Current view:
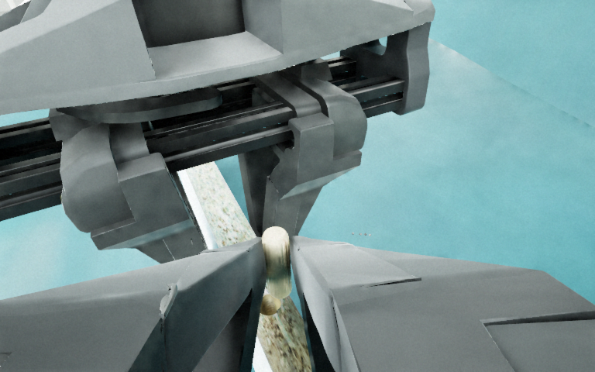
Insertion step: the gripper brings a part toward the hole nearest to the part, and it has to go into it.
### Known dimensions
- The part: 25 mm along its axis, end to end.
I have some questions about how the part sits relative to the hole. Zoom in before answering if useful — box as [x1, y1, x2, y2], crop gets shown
[220, 220, 350, 350]
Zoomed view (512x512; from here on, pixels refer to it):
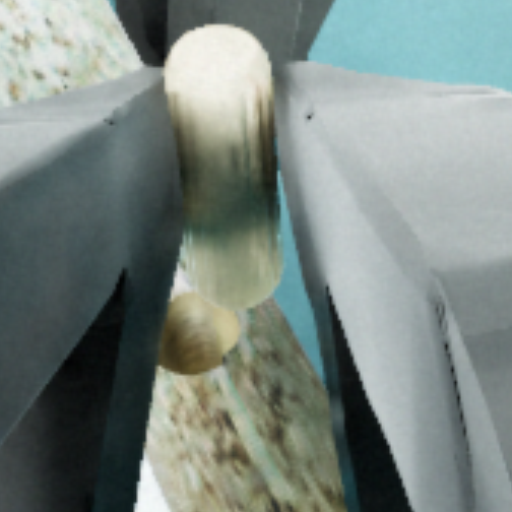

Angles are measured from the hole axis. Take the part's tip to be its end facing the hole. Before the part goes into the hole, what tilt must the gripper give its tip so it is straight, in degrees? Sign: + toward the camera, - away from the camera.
-6°

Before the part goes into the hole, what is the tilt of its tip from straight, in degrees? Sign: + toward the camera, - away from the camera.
+6°

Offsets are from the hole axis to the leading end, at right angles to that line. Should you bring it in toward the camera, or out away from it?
Out away from it

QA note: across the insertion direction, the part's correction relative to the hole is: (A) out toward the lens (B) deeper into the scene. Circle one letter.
B
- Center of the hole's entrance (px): (193, 331)
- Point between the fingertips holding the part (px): (225, 75)
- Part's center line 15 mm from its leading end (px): (224, 146)
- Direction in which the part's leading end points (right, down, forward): [0.04, 0.85, 0.52]
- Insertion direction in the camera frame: [0.03, 0.79, 0.61]
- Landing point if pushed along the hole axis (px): (241, 333)
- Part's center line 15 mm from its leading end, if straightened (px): (225, 162)
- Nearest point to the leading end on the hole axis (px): (187, 281)
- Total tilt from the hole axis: 6 degrees
